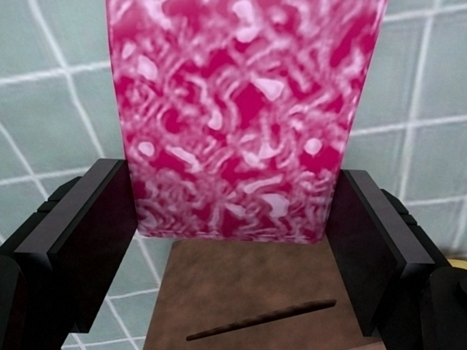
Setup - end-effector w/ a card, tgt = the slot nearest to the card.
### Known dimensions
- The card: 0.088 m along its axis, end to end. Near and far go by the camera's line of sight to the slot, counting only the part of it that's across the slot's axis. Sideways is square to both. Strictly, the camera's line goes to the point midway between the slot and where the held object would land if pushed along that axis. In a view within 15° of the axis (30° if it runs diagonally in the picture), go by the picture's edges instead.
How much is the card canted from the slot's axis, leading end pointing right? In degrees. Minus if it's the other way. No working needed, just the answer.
-25

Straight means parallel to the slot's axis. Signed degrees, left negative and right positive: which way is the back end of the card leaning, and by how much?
+25°

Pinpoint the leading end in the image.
[231, 240]

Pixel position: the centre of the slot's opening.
[257, 319]

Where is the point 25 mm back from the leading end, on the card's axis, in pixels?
[237, 170]

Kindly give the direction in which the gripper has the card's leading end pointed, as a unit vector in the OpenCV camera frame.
[-0.10, 0.84, 0.53]

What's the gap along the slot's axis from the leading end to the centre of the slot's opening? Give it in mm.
40.1 mm

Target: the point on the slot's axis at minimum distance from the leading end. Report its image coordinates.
[211, 247]

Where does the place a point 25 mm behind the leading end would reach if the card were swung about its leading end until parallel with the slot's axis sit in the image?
[194, 176]

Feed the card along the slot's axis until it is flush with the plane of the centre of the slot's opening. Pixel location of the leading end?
[274, 314]

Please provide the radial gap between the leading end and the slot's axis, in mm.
7.0
